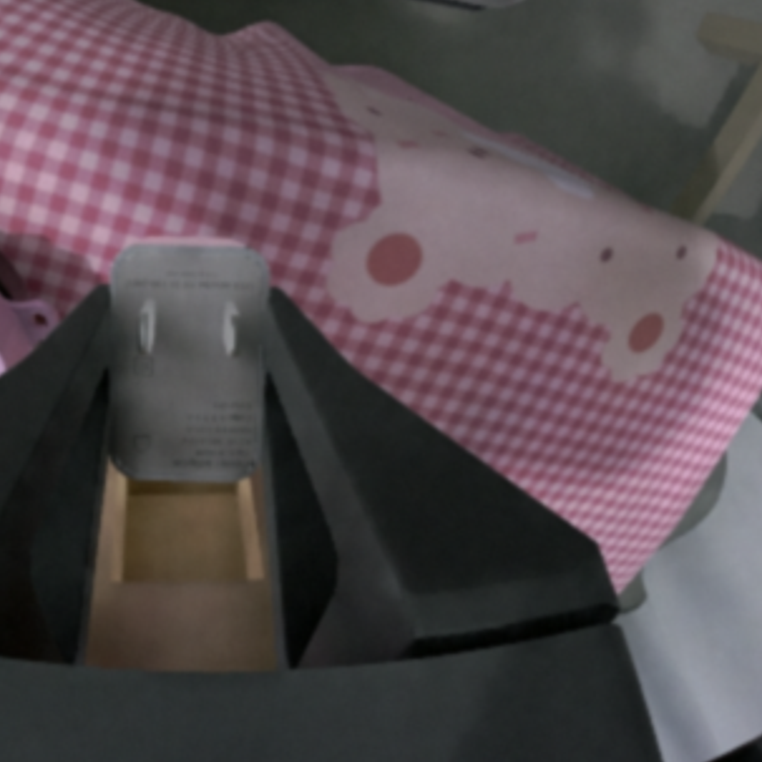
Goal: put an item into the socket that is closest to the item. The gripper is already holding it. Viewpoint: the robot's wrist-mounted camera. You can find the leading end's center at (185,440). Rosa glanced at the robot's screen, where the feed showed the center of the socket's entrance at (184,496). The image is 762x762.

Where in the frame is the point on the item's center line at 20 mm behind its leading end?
(187,344)
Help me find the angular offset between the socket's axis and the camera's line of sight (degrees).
44.0
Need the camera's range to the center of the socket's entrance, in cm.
14.8 cm
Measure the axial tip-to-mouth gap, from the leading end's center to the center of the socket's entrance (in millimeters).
16.3
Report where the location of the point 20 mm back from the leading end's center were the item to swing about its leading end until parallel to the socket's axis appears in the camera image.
(185,359)
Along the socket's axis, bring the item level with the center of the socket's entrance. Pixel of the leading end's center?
(185,496)
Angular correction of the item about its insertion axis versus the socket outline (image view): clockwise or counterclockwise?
counterclockwise
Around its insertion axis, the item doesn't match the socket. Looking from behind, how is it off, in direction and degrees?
Clockwise by 1.9°
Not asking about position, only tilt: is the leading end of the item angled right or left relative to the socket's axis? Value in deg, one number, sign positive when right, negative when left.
-1.2
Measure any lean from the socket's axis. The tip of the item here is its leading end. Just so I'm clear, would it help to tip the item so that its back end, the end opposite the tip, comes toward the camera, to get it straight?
Yes
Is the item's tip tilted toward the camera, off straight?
Yes.
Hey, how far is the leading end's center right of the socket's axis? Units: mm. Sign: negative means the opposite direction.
0.2
